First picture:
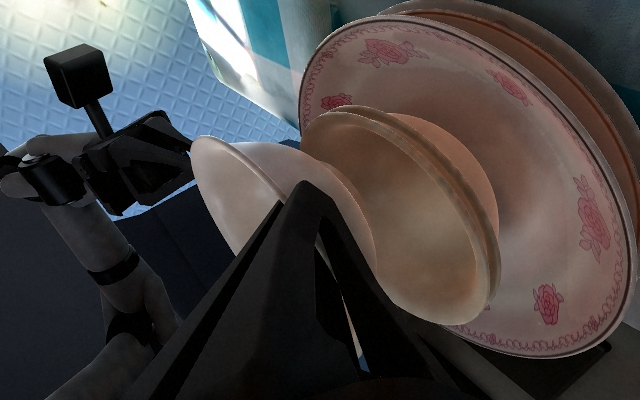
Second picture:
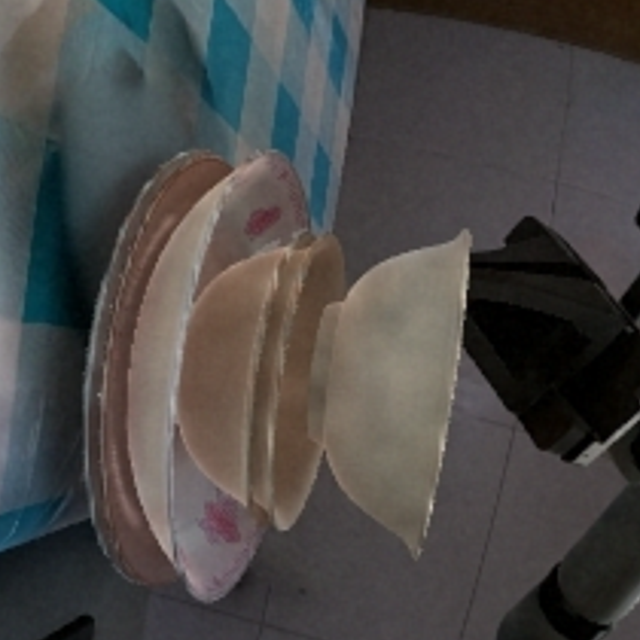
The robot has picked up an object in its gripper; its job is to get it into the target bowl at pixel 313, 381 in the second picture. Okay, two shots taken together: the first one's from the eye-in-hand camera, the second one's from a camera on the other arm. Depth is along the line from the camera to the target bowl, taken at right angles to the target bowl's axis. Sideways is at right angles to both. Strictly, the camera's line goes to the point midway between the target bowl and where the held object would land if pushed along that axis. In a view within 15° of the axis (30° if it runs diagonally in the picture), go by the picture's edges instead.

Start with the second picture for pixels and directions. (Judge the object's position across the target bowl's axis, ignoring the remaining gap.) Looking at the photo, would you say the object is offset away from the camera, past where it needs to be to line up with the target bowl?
No

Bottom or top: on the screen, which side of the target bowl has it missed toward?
top

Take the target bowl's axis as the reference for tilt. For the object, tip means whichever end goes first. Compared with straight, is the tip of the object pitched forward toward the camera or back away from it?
The tip is pitched forward toward the camera.

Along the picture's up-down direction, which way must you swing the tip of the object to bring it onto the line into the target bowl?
Upward
